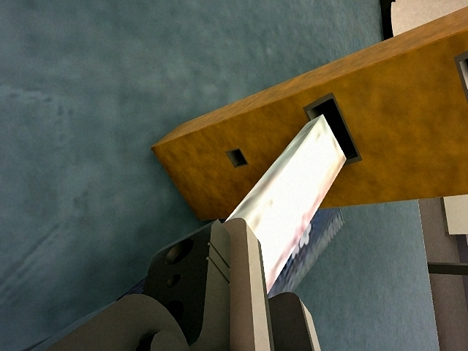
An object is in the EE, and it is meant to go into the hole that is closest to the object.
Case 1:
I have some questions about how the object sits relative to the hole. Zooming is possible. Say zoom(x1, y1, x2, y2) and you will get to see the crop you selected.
zoom(170, 80, 430, 340)
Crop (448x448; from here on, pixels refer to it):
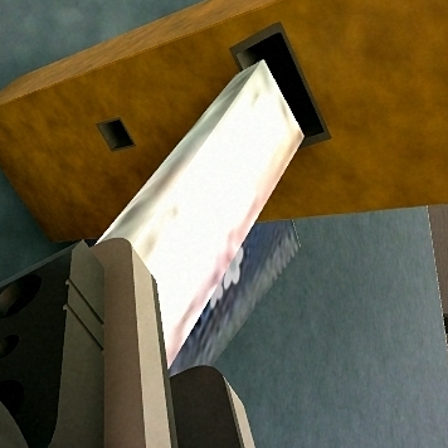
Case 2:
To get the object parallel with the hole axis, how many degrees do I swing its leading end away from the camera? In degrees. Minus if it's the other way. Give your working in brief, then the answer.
If it were straight, the object would be seen about 35° from end-on
It's seen about 43° from end-on
Its back end leans 43 - 35 = 8° farther from the camera, so its leading end points closer to the camera
So: 8
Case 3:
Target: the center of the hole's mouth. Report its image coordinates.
(279, 92)
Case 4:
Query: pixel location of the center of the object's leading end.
(270, 102)
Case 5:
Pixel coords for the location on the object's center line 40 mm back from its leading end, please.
(177, 238)
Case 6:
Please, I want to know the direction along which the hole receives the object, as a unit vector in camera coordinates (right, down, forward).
[0.51, -0.56, 0.65]
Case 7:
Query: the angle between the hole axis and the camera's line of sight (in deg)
34°
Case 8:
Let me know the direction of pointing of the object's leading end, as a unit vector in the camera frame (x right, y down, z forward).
[0.54, -0.63, 0.55]
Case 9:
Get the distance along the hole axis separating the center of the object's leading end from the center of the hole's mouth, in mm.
5.1 mm
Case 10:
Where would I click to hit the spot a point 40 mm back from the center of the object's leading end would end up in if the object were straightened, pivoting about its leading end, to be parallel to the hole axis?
(187, 222)
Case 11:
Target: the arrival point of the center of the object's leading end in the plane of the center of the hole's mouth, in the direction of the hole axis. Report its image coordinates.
(278, 90)
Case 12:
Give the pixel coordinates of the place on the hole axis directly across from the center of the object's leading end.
(271, 104)
